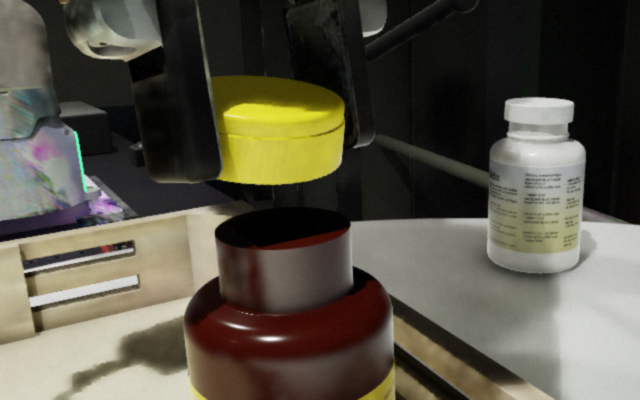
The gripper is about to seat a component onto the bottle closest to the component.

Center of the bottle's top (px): (282, 226)
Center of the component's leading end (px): (258, 153)
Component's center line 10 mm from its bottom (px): (259, 112)
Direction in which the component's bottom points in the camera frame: [-0.08, 0.92, 0.39]
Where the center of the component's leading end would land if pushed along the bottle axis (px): (263, 219)
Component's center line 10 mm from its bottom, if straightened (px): (254, 111)
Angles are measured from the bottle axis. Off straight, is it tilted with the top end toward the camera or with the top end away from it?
Top toward
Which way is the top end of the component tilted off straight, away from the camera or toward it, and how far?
Toward the camera, 8.4 degrees
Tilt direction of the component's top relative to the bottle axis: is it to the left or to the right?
Right
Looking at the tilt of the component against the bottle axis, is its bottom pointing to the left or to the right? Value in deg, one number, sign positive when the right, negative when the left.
-6.7
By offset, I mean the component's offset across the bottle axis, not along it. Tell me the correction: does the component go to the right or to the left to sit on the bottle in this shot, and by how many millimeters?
To the right, 5 millimeters
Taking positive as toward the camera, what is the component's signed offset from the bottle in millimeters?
-7 mm
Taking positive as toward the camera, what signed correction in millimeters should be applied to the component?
+7 mm
